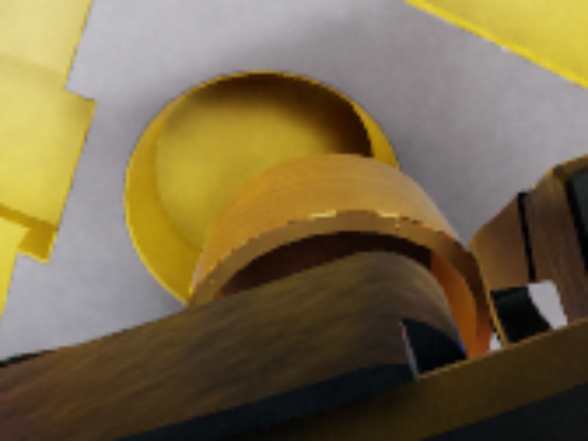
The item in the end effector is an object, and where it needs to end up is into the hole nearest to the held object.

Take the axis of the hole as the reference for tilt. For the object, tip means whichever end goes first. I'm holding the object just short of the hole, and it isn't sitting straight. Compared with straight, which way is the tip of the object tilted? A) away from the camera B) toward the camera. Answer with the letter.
B

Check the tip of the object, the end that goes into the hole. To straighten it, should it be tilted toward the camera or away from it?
Away from it

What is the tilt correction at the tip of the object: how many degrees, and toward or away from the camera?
9° away from the camera

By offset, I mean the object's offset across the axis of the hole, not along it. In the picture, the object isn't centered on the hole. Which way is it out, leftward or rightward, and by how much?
Rightward, 12.1 mm

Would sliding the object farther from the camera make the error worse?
Yes

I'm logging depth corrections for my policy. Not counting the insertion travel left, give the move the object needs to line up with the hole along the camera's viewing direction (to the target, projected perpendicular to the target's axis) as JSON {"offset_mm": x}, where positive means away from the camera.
{"offset_mm": -8.9}

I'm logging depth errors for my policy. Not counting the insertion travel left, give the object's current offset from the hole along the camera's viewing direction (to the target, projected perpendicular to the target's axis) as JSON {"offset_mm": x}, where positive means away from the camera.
{"offset_mm": 8.9}
